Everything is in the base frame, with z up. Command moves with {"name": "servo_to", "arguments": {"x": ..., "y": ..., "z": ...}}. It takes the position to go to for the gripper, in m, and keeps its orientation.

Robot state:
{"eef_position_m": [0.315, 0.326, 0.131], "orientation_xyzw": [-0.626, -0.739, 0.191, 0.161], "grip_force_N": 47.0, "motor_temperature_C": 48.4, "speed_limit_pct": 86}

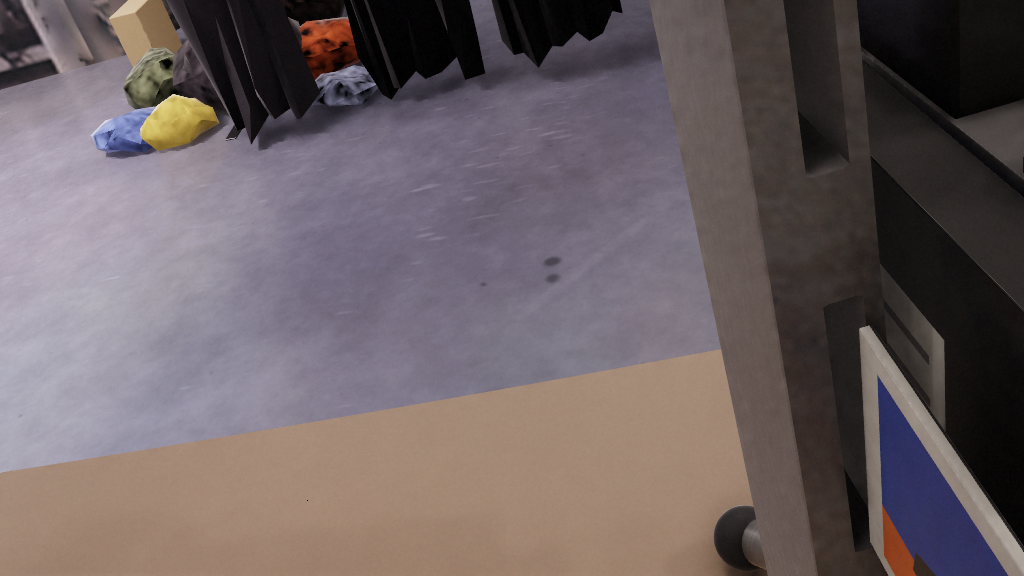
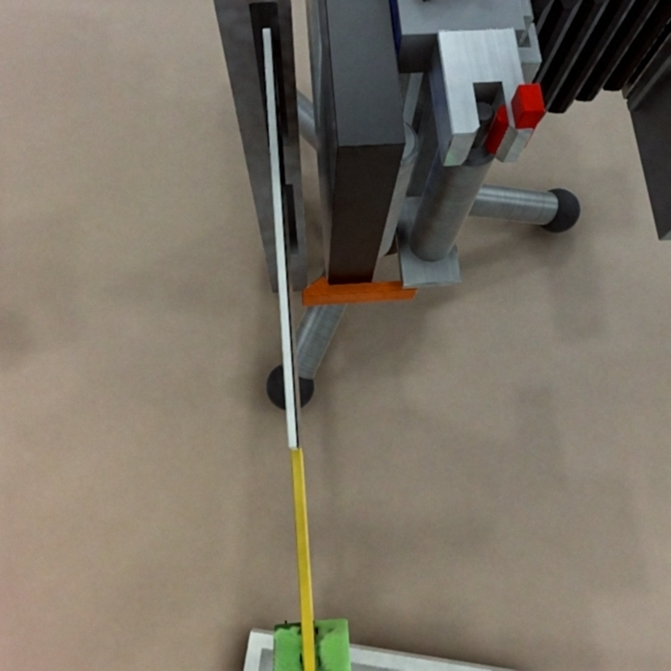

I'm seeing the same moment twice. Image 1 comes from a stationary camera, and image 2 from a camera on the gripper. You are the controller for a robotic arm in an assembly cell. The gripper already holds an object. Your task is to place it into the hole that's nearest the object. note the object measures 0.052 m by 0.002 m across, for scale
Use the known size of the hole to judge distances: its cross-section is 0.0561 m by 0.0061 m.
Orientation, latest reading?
[-0.626, -0.739, 0.191, 0.161]
